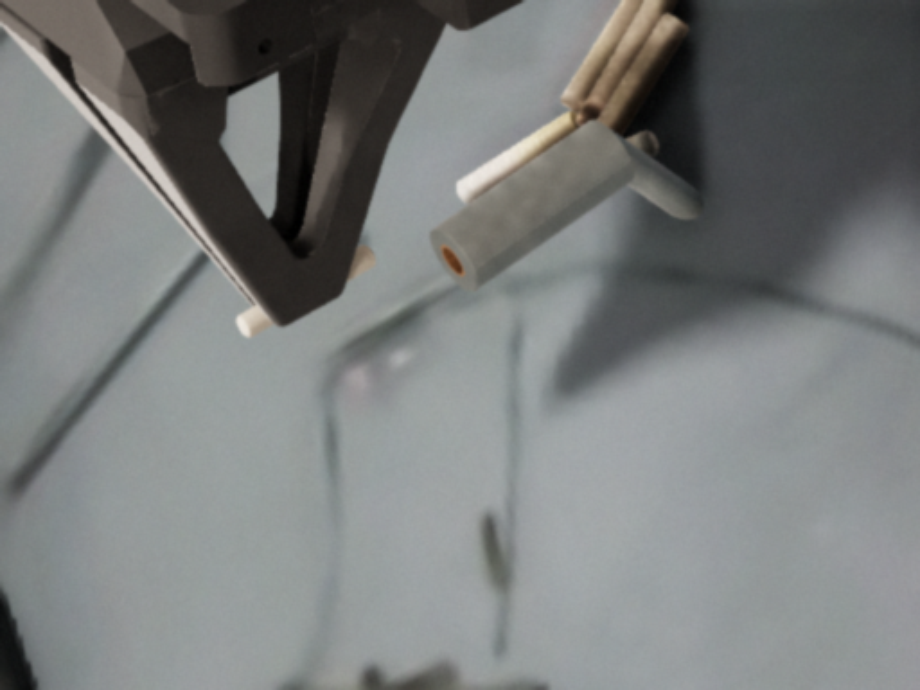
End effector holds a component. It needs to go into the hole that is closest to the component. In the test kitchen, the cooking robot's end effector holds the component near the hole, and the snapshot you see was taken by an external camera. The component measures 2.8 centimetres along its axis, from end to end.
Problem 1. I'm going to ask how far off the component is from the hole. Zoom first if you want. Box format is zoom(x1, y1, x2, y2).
zoom(250, 80, 550, 380)
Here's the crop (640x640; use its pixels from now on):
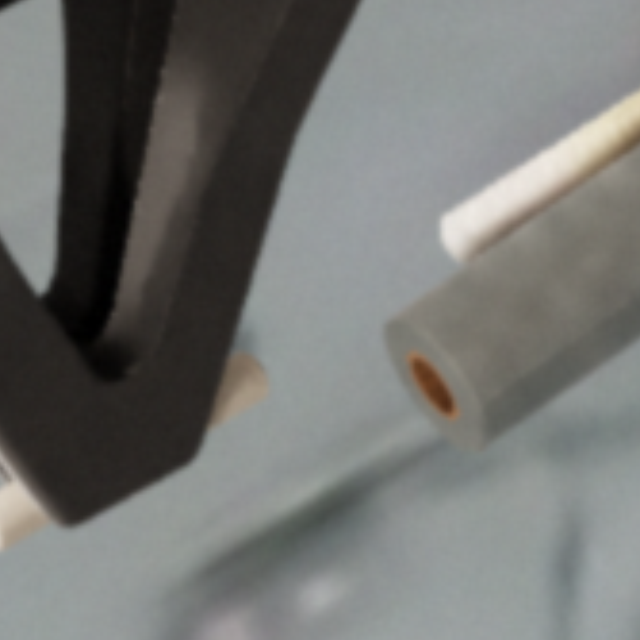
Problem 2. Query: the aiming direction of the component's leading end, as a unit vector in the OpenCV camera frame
[0.80, -0.47, 0.37]
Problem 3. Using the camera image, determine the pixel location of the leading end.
(256, 372)
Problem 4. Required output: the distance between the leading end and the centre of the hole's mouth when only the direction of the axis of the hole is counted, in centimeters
1.26 cm
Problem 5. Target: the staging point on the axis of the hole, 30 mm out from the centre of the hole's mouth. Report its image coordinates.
(154, 580)
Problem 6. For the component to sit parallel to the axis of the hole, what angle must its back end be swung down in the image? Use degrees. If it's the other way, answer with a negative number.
4.3
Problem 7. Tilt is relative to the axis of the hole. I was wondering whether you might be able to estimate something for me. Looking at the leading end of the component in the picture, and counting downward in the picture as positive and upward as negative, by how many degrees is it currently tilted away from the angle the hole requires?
+4.3°
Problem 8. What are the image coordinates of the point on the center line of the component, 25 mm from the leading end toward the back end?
(14, 512)
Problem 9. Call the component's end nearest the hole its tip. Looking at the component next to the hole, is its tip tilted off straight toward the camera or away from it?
Its tip is tilted off away from the camera.
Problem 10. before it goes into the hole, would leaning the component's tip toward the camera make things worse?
no
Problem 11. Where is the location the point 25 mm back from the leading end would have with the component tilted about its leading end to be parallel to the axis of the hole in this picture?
(21, 535)
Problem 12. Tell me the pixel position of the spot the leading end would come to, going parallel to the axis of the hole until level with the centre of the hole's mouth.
(372, 292)
